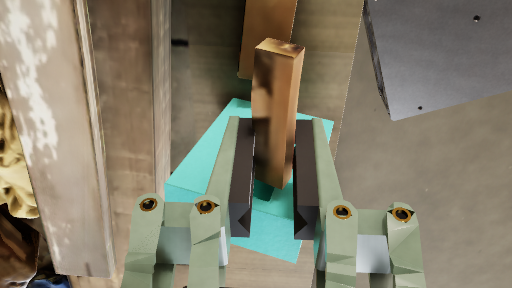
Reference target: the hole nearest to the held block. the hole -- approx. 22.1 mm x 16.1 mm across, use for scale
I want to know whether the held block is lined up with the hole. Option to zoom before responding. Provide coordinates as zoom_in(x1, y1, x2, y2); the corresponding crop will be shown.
zoom_in(170, 30, 350, 210)
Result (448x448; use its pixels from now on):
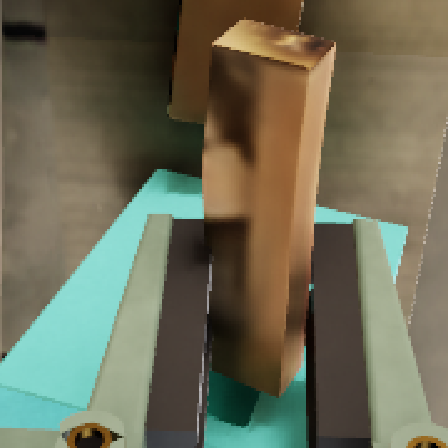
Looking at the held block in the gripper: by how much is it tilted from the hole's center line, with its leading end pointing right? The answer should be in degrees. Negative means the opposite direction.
5
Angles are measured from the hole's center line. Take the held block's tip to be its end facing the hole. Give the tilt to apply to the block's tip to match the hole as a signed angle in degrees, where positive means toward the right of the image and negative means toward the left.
-5°
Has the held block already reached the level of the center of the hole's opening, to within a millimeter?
no
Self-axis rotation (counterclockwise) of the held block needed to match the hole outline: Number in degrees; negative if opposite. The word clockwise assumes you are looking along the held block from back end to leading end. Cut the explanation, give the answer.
14
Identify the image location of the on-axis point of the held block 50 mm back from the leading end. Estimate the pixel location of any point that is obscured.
(264, 160)
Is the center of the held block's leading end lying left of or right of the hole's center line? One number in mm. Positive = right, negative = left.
9.7
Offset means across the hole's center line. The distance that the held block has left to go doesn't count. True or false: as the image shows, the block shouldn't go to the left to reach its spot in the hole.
False
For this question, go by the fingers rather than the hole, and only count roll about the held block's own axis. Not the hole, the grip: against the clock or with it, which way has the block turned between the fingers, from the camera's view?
with
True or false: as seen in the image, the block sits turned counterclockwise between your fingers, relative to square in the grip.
False
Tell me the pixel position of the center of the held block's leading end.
(256, 369)
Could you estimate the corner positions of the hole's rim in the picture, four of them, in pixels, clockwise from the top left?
(166, 351), (267, 378), (246, 428), (139, 398)
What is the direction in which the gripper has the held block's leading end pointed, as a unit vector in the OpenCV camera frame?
[0.00, 0.75, 0.67]
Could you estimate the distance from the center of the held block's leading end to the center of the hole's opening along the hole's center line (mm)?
5.8 mm
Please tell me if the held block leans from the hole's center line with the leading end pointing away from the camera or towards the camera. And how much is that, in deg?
away, 8°
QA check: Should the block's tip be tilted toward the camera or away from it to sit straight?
The tip should be tilted 8° toward the camera.
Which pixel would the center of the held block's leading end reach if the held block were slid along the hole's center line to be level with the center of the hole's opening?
(252, 391)
